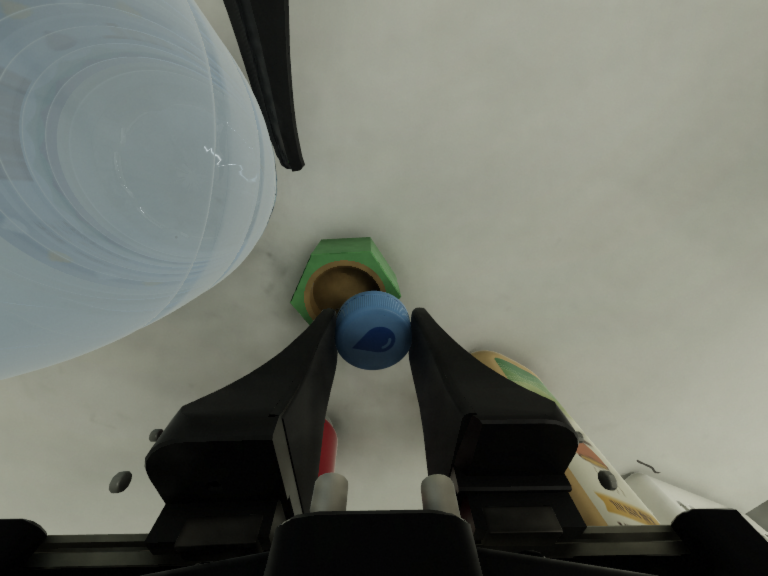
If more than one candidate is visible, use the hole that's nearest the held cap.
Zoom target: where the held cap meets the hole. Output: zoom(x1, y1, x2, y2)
zoom(270, 220, 510, 460)
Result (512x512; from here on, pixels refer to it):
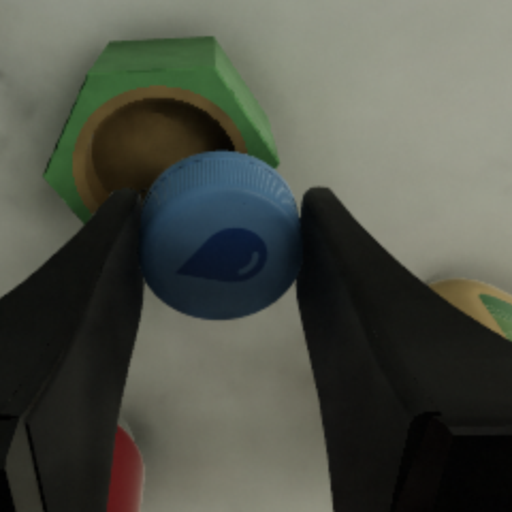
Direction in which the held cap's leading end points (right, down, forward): [-0.06, -0.43, 0.90]
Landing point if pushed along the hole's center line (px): x=219, y=199
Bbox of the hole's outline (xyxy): [84, 97, 237, 235]
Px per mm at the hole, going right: 4.8
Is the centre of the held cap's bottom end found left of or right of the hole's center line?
Right
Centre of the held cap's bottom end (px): x=219, y=220
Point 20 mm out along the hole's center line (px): x=153, y=217
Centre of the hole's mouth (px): x=161, y=170
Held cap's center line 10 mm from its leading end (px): x=221, y=248
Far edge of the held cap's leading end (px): x=214, y=282
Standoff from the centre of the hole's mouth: 9.1 mm
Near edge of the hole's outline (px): x=164, y=97
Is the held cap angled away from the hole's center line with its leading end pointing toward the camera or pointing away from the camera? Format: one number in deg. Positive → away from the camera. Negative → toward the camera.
-2.7
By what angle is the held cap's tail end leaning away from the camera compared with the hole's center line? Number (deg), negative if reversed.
2.7
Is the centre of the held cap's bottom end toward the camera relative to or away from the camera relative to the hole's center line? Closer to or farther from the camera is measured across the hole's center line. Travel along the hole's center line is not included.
Away
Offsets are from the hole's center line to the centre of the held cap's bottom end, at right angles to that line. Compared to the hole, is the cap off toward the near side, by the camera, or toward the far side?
Toward the far side, 6.1 mm.
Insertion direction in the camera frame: [-0.05, -0.39, 0.92]
